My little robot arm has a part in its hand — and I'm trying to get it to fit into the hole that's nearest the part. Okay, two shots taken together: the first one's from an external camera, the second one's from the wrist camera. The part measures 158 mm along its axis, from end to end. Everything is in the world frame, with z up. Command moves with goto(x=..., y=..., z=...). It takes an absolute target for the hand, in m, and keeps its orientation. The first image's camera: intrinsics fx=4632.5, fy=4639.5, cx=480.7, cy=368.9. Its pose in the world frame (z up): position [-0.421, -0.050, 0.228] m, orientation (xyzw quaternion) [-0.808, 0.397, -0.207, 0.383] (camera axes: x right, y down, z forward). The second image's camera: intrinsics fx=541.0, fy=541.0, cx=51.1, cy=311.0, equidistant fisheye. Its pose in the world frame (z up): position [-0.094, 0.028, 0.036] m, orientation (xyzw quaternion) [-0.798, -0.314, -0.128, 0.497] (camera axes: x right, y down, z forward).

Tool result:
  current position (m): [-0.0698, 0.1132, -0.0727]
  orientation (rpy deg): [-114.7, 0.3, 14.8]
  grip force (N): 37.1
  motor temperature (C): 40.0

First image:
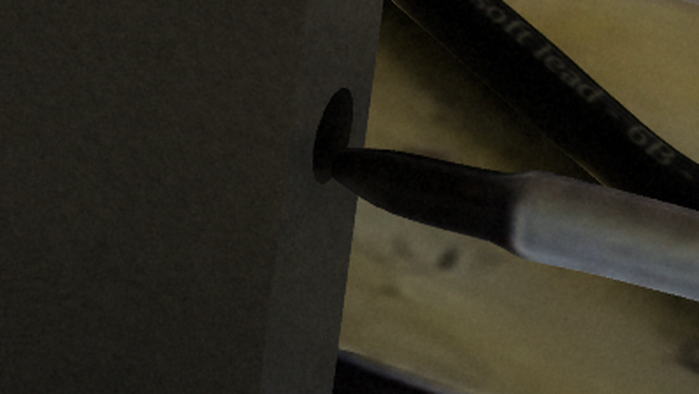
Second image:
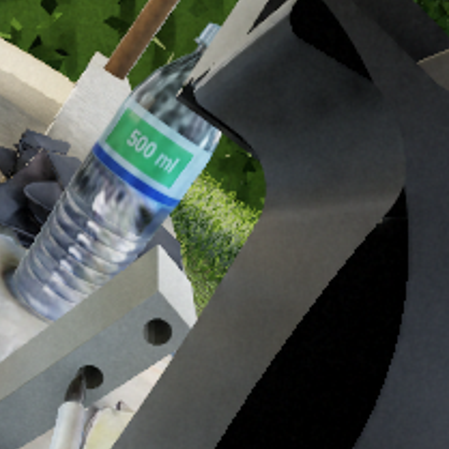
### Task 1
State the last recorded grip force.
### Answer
37.1 N

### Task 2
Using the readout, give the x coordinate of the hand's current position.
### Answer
-0.0698

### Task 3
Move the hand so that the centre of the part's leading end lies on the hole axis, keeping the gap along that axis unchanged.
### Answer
goto(x=-0.0669, y=0.1139, z=-0.0716)

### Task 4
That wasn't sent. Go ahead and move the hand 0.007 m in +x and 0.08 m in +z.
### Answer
goto(x=-0.0628, y=0.1132, z=0.0073)
